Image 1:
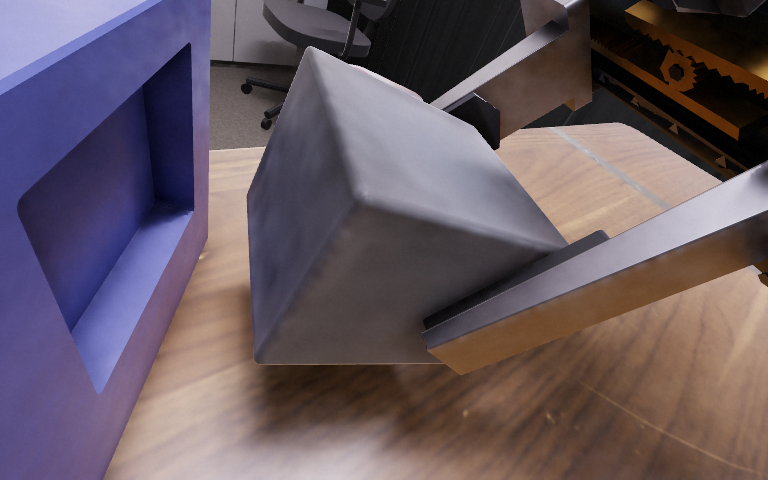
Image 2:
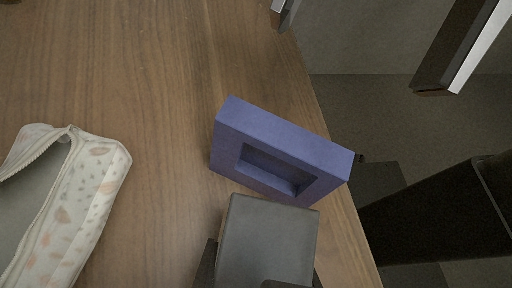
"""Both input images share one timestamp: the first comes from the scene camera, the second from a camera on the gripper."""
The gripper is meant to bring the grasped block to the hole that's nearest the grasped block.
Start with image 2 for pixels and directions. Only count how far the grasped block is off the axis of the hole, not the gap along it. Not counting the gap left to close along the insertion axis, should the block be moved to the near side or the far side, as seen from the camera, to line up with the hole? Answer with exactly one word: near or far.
far

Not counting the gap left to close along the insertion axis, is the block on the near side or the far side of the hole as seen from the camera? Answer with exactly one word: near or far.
near

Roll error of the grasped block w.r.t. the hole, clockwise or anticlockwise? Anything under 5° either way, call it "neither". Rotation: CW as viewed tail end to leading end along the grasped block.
neither

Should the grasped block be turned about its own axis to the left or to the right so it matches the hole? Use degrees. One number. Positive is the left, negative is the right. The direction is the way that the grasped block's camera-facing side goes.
2

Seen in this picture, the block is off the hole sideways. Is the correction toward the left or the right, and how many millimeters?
Toward the left, 6.3 mm

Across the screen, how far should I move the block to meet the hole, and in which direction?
6.3 mm to the left

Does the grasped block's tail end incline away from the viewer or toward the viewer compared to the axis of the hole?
Away

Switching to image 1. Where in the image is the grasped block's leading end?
x=280, y=195

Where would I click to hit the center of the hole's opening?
x=147, y=208

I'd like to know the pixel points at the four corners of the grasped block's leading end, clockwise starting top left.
x=306, y=41, x=361, y=195, x=251, y=367, x=244, y=195

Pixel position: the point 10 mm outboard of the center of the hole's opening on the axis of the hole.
x=201, y=219

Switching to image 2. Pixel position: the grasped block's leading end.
x=269, y=203

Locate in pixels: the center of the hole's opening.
x=271, y=172

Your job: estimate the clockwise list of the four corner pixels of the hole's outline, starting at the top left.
x=243, y=141, x=319, y=177, x=295, y=198, x=233, y=169

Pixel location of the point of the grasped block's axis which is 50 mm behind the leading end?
x=254, y=284

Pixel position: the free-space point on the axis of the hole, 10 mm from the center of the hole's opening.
x=267, y=184

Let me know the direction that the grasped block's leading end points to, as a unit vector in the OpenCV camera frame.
[0.19, -0.94, 0.29]

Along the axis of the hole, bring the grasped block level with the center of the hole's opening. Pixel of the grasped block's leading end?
x=281, y=173

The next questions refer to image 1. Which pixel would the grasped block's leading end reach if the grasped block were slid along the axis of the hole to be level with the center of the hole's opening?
x=156, y=167

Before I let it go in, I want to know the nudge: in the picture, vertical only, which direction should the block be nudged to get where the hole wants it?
Down

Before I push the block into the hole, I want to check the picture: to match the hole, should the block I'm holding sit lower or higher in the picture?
lower
